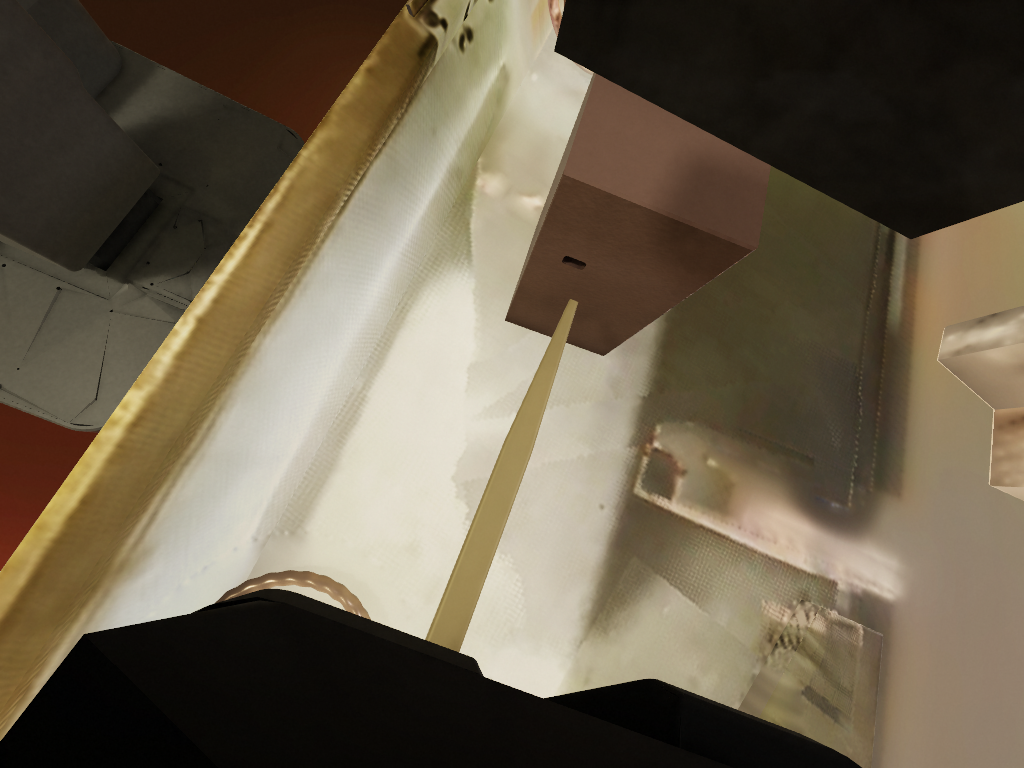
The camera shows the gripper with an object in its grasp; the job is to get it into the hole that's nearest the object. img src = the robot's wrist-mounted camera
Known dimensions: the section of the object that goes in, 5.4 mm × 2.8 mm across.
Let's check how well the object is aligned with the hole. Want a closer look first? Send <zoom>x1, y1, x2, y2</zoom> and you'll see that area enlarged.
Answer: <zoom>440, 200, 650, 410</zoom>
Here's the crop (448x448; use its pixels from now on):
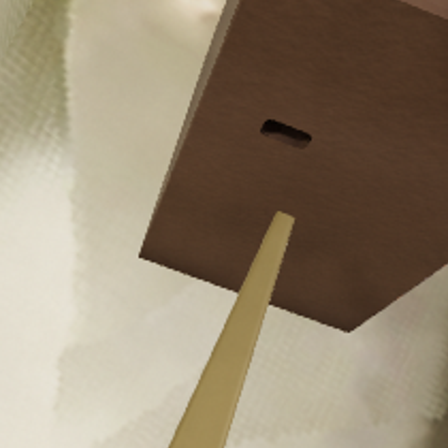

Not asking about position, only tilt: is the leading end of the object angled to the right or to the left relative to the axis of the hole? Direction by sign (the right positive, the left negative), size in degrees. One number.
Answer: 4
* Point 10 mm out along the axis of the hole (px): [265, 203]

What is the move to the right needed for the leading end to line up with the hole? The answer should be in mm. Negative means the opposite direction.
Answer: -2.8

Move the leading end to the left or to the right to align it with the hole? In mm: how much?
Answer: 2.8 mm left
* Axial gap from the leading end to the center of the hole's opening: 9.1 mm

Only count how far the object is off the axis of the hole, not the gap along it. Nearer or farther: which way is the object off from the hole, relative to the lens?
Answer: Farther

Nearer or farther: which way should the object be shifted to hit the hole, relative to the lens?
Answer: Nearer
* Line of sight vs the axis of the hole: 56°
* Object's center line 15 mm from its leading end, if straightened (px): [253, 323]
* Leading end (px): [284, 216]
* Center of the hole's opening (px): [286, 134]

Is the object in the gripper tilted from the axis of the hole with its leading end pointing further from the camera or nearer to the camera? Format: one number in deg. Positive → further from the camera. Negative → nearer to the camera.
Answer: 1
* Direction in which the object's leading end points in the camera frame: [0.36, -0.90, 0.26]
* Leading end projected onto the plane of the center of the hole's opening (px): [302, 155]
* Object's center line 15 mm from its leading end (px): [245, 320]
